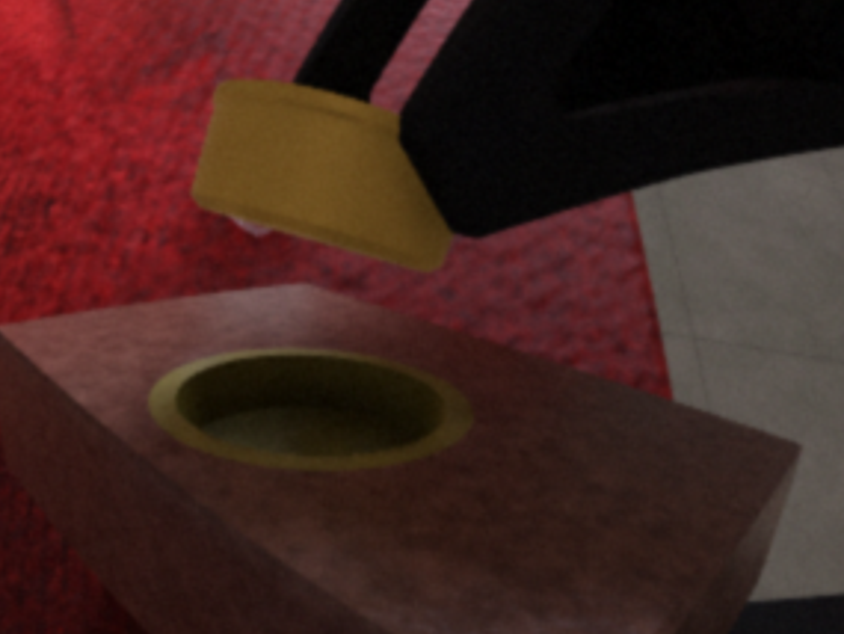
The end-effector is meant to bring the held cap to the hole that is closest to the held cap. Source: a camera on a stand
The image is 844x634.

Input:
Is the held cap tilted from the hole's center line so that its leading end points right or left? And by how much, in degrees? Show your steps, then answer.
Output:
Leading end at [313, 238]
10 mm back along its center line: [340, 154]
If it were straight, that would be at [323, 150]
The difference has a component of 17.9 px right
At about 8.86 px/mm, that's 17.9 / 8.86 = 2.0 mm
Its back end leans asin(2.0 / 10) = 12° that way, so its leading end points left
Answer: 12 degrees left
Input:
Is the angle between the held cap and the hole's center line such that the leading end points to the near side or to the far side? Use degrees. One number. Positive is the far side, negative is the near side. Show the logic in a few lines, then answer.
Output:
If it were straight, the held cap would be seen about 82° from end-on
It's seen about 91° from end-on
Its back end leans 91 - 82 = 9° to the far side, so its leading end points to the near side
Answer: -9
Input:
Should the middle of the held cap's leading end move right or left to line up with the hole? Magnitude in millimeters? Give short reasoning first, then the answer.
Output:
Leading end at [313, 238], hole at [311, 396]
Gap along the axis ≈ 18.1 mm
Pushed straight in, it lands at [302, 390]
Its miss has a component of 9.4 px left
Scale that way ≈ 8.31 px/mm
Offset = 9.4 / 8.31 = 1.1 mm
Answer: 1.1 mm right
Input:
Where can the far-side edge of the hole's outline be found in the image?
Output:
[312, 355]
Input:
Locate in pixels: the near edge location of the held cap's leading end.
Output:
[317, 237]
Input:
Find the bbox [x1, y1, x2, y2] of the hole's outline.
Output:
[175, 354, 446, 455]
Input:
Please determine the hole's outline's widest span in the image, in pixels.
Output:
272
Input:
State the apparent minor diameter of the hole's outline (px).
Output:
100
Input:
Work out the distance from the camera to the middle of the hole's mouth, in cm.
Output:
8.2 cm
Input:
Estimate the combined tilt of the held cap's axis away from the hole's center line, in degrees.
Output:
15
